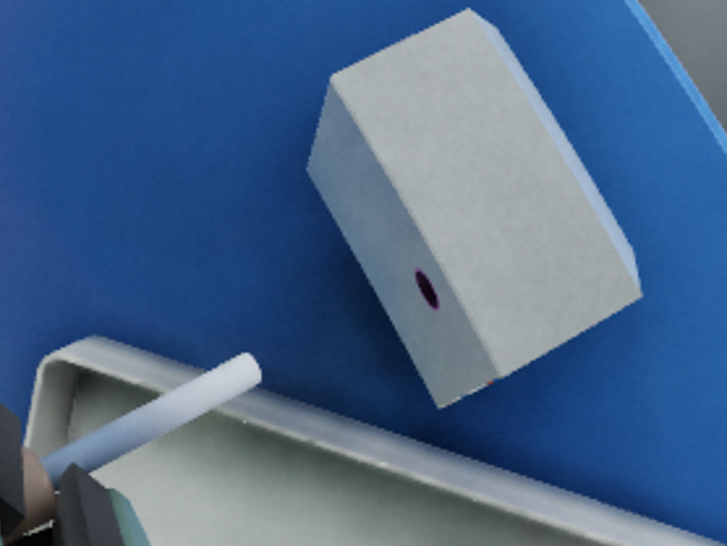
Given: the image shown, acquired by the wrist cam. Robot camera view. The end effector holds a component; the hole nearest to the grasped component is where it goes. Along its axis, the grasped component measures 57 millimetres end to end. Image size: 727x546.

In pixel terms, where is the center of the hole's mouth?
[426, 289]
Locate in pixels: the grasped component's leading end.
[254, 366]
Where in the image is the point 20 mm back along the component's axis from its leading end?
[155, 419]
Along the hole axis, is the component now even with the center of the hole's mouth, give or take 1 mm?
no
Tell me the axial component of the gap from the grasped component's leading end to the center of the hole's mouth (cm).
3.47
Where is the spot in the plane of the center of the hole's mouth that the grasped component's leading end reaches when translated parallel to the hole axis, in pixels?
[426, 275]
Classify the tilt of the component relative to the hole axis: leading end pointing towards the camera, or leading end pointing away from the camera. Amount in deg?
13° away
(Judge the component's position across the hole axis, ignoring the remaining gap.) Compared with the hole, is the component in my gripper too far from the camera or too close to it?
It's too close to the camera.
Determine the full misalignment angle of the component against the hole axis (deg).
13
